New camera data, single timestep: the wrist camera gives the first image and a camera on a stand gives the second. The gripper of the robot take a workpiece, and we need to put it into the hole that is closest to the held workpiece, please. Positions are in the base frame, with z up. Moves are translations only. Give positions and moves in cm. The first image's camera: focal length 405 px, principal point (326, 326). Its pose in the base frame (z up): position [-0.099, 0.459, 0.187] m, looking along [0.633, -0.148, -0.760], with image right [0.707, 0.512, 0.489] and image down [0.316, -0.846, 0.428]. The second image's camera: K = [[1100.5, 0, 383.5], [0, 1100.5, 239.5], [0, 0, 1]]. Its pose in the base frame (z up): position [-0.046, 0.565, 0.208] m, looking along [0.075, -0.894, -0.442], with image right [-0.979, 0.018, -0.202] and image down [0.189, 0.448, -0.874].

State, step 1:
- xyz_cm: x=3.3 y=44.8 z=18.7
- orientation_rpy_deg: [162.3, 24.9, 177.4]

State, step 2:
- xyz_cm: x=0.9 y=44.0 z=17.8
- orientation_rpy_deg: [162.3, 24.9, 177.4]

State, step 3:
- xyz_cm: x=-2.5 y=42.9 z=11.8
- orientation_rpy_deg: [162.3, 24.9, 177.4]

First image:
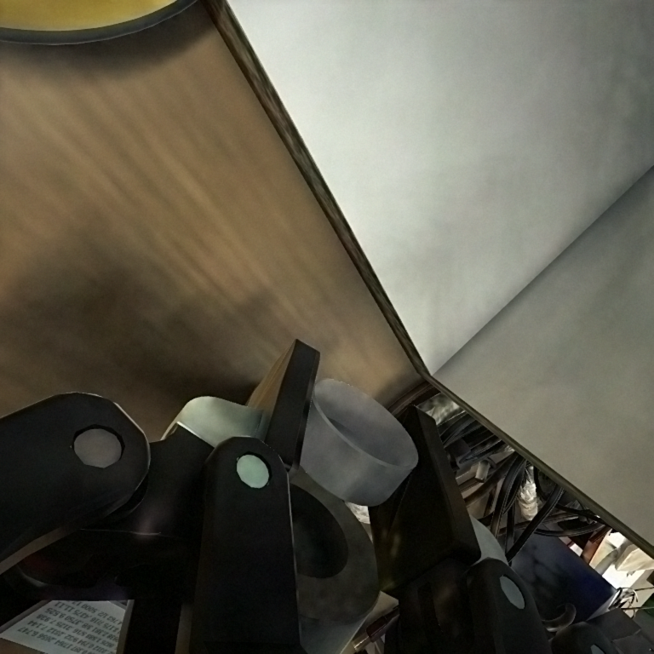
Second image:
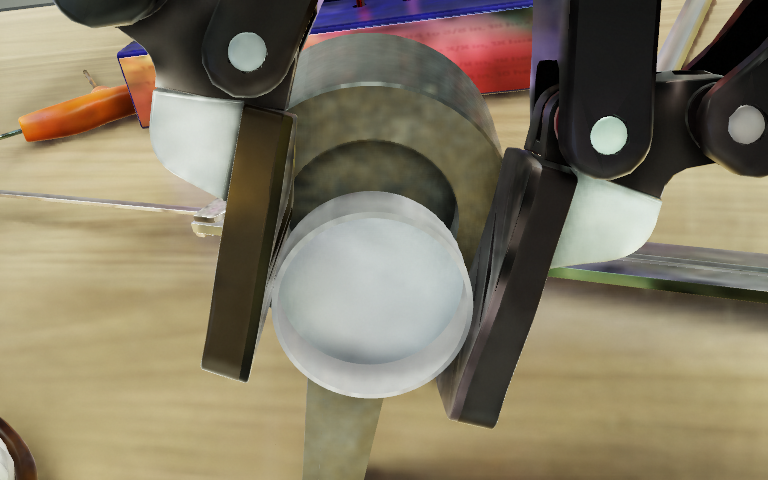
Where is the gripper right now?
x=-2.5 y=42.9 z=11.8
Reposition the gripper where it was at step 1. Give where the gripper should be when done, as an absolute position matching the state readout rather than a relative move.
x=3.3 y=44.8 z=18.7
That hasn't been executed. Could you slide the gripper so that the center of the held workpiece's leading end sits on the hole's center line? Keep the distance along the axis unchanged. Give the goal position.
x=-2.5 y=42.9 z=11.8
